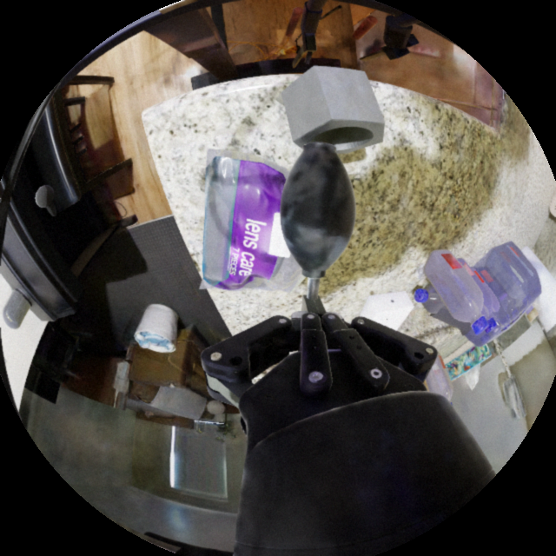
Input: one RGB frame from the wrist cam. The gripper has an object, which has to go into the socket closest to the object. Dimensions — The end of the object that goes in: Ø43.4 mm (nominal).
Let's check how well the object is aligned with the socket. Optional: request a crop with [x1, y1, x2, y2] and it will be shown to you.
[200, 110, 440, 350]
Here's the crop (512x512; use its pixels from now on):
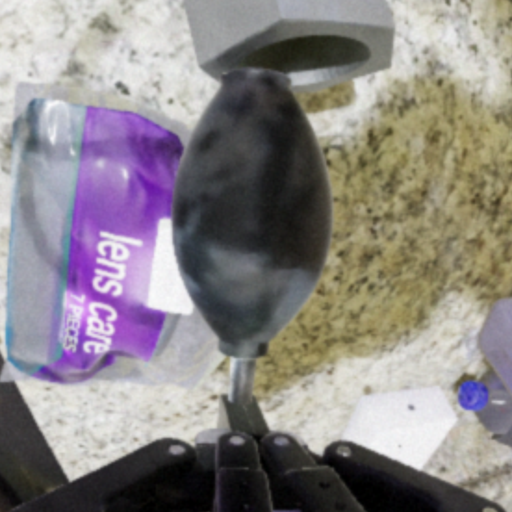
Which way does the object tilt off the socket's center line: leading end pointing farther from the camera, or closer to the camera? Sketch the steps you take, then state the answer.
If it were straight, the object would be seen about 70° from end-on
It's seen about 73° from end-on
Its back end leans 73 - 70 = 3° farther from the camera, so its leading end points closer to the camera
So: closer
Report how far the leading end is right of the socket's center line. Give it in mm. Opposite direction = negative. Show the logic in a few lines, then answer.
Leading end at [255, 77], socket at [303, 63]
Gap along the axis ≈ 5.1 mm
Pushed straight in, it lands at [252, 64]
Its miss has a component of 50.5 px left
Scale that way ≈ 2.91 px/mm
Offset = 50.5 / 2.91 = 17.4 mm
So: -17.4
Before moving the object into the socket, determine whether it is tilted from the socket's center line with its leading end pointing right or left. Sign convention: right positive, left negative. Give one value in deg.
12
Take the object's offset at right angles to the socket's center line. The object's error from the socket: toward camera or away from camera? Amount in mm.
Toward camera, 7.4 mm.
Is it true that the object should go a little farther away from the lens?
Yes
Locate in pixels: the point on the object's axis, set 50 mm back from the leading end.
[252, 222]
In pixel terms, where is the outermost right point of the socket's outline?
[370, 56]
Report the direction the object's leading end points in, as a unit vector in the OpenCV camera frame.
[0.01, -0.94, -0.34]
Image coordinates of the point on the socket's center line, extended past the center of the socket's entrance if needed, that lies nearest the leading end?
[306, 76]
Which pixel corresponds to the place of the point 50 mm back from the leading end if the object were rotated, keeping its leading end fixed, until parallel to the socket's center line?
[282, 221]
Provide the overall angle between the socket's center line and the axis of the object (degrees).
12°
